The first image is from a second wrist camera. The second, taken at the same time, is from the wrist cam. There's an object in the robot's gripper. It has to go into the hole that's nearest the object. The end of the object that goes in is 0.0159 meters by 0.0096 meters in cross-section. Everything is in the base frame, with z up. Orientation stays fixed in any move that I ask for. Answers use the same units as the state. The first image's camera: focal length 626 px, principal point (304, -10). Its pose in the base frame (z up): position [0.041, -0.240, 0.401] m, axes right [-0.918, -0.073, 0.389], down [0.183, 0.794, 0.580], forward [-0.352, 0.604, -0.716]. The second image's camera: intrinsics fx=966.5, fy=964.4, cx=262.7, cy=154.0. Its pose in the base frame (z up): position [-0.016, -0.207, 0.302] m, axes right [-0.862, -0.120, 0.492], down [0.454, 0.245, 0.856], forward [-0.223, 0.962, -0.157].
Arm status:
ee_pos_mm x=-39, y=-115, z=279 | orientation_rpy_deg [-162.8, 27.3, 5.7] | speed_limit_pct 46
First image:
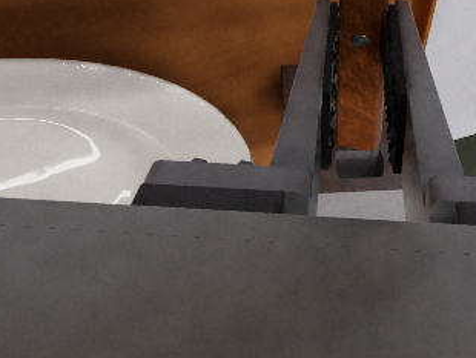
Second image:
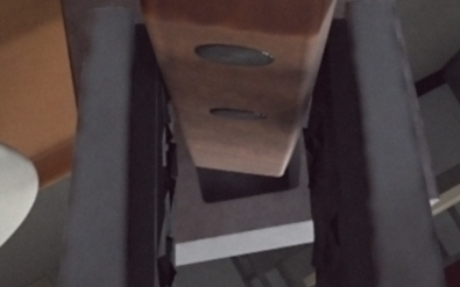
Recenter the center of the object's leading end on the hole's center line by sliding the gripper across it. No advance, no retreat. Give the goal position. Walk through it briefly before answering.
Now at x=-39, y=-115, z=279
Move by x=-2, y=0, z=0
x: -39 - 2 = -41
y: -115 + 0 = -115
z: 279 + 0 = 279
So: x=-41, y=-115, z=279

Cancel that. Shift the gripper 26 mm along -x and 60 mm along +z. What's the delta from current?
x=-26, y=0, z=60

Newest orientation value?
[-162.8, 27.3, 5.7]
